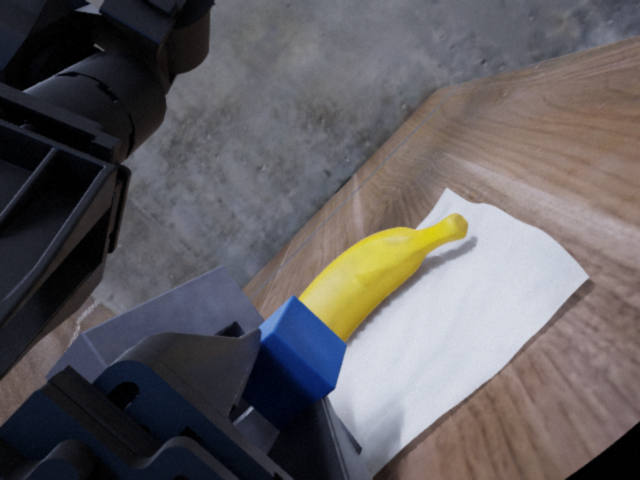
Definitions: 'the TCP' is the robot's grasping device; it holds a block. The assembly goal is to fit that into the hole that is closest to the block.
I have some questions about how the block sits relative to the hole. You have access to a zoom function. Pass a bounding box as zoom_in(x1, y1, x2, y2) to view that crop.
zoom_in(140, 250, 370, 480)
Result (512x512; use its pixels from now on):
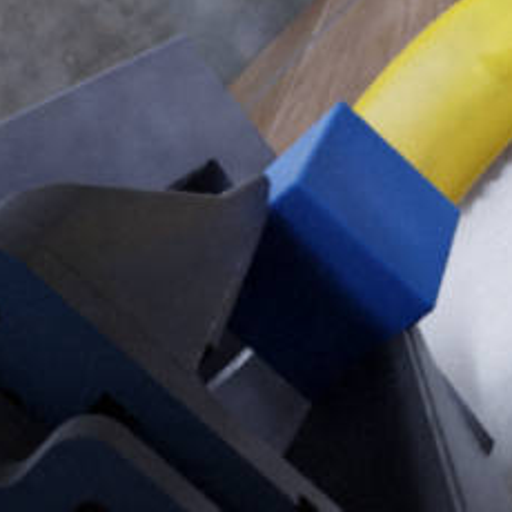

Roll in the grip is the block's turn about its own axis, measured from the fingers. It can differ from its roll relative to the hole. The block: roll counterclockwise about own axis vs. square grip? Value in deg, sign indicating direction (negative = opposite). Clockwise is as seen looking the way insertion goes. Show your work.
Across its leading end, its midline runs from (210, 238) to (335, 351)
Square in the fingers, that would run from (210, 238) to (335, 351)
So it's rolled about 0°
Answer: 0

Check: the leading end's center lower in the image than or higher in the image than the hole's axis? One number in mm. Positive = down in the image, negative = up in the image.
9.1

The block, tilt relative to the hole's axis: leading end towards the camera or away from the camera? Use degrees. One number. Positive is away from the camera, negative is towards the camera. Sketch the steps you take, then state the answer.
Leading end at (273, 295)
20 mm back along its center line: (360, 219)
If it were straight, that would be at (353, 236)
The difference has a component of 17.7 px away from the camera
At about 4.77 px/mm, that's 17.7 / 4.77 = 3.7 mm
Its tail end leans asin(3.7 / 20) = 11° that way, so its leading end points towards the camera
Answer: -11

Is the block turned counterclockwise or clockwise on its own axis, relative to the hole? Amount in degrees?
Counterclockwise, 14°

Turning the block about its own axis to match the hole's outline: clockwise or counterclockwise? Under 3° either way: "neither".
Clockwise

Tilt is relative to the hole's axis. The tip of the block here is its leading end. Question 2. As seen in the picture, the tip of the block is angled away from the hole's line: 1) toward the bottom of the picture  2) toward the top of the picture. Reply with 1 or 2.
1

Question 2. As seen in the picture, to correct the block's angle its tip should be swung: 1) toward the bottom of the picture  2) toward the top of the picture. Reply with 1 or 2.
2

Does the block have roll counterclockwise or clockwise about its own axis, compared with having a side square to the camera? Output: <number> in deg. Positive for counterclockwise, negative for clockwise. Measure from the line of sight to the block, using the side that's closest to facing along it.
14

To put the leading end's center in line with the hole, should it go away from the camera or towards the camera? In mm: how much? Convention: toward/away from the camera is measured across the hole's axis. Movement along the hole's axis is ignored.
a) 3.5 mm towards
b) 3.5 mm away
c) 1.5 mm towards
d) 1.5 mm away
c

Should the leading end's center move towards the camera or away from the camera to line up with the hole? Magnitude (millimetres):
Towards, 1.5 mm

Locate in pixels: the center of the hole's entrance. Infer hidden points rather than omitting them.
(211, 266)

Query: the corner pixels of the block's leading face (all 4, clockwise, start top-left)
(237, 195), (354, 301), (312, 408), (178, 288)

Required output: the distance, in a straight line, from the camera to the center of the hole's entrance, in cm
18.5 cm

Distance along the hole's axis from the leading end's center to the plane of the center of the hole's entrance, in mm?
5.5 mm

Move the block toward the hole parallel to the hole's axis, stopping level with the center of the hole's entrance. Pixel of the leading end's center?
(252, 310)

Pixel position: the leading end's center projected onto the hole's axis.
(231, 250)
